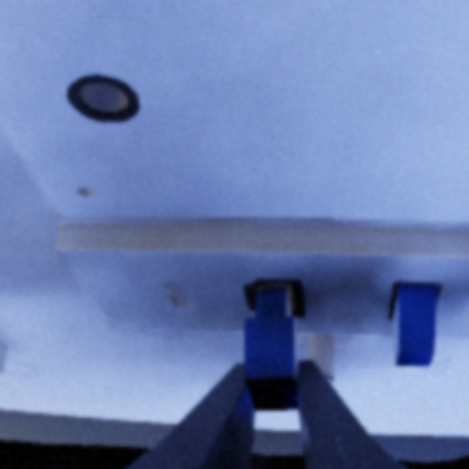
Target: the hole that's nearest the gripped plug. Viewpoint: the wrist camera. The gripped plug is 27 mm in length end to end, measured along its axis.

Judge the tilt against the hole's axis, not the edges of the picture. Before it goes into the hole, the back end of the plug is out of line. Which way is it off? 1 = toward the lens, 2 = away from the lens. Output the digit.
1
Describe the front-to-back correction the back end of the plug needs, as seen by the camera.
Leaning away from the camera
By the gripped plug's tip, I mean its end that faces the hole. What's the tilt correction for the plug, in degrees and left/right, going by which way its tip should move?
4° right
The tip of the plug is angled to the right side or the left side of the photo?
It is angled to the left side.
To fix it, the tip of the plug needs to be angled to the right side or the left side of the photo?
It needs to be angled to the right side.
